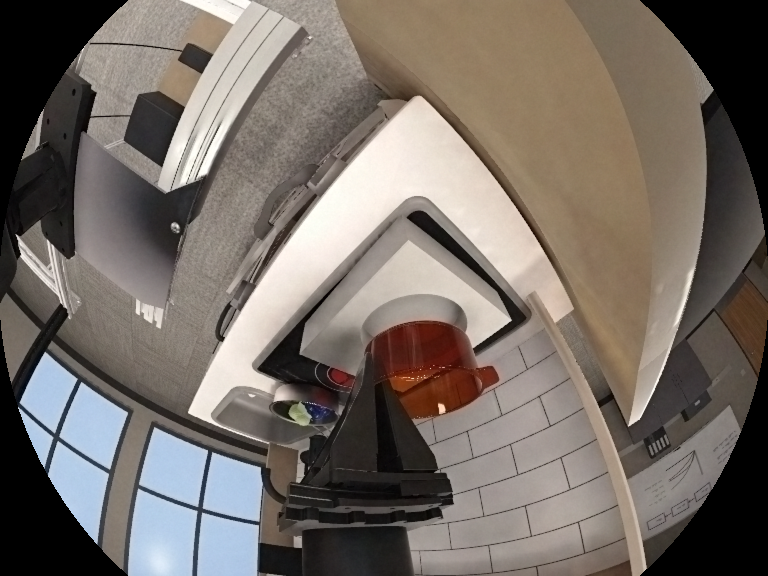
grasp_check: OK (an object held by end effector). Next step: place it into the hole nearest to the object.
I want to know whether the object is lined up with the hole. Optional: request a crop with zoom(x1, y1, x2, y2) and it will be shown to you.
zoom(300, 230, 510, 440)
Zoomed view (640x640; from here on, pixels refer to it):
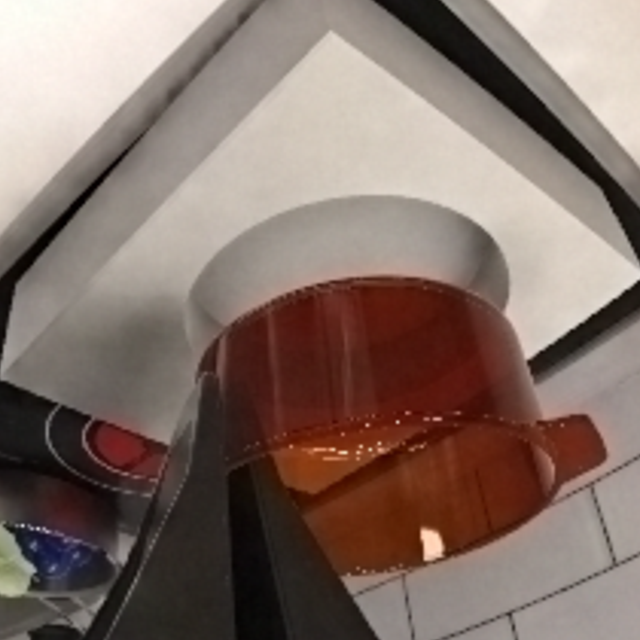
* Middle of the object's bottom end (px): [358, 373]
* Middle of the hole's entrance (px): [350, 318]
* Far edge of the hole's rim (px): [365, 405]
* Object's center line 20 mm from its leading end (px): [367, 443]

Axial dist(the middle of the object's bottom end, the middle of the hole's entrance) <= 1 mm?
No
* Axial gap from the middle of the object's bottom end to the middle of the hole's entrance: 12.4 mm
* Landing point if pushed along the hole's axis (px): [351, 334]

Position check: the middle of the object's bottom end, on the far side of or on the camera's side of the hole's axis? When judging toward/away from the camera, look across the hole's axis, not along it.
Far side

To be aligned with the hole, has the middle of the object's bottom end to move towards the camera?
Yes

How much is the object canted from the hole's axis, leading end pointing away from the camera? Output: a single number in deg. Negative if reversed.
-2

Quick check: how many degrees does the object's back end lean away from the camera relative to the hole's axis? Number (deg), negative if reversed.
+2
